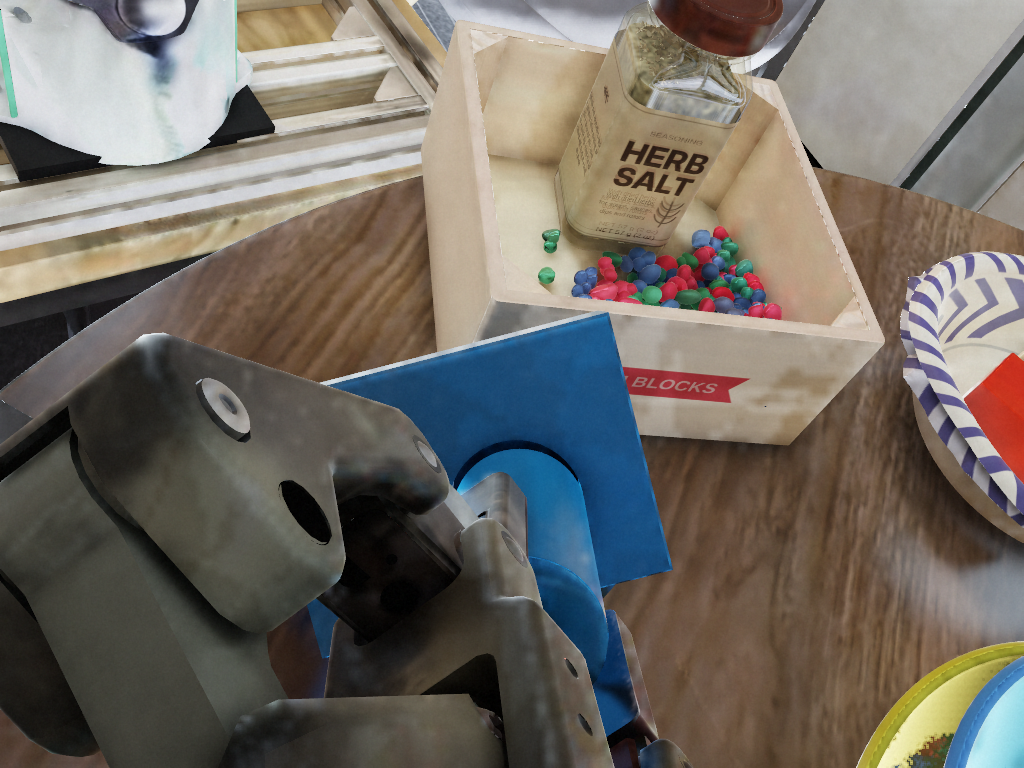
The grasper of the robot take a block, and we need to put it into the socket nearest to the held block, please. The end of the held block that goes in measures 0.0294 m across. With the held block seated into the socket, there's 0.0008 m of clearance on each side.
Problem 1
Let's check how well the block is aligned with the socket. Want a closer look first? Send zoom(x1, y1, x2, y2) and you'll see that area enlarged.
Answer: zoom(380, 360, 640, 620)
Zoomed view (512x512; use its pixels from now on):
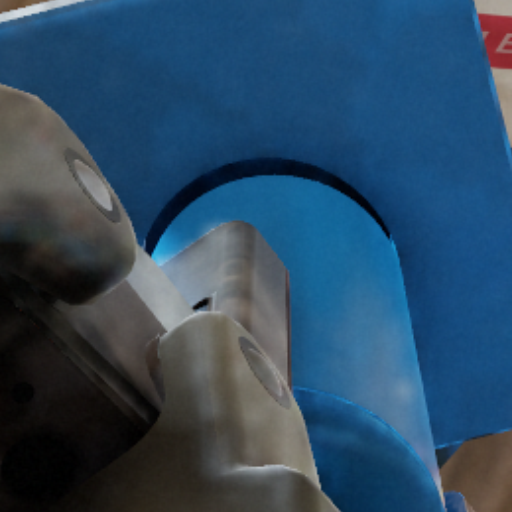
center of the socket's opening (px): (268, 290)
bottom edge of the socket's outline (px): (268, 421)
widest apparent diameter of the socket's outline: 267 px
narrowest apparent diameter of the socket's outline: 261 px
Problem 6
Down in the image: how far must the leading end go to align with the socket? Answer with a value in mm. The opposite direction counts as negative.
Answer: 0.1
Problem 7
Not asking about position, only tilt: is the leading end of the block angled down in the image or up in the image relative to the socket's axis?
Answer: up
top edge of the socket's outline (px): (268, 157)
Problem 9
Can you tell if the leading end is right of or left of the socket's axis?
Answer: right
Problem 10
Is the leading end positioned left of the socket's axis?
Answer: no
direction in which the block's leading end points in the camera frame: [0.01, -0.22, 0.97]
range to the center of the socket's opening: 22.2 cm
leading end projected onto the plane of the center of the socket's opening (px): (274, 289)
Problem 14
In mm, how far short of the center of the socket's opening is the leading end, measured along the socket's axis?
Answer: Hard to tell when looking along the axis: roughly 0 to 22 mm. A look from the side would settle it.
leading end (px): (274, 298)
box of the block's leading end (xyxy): [145, 174, 403, 418]
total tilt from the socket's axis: 7.9 degrees
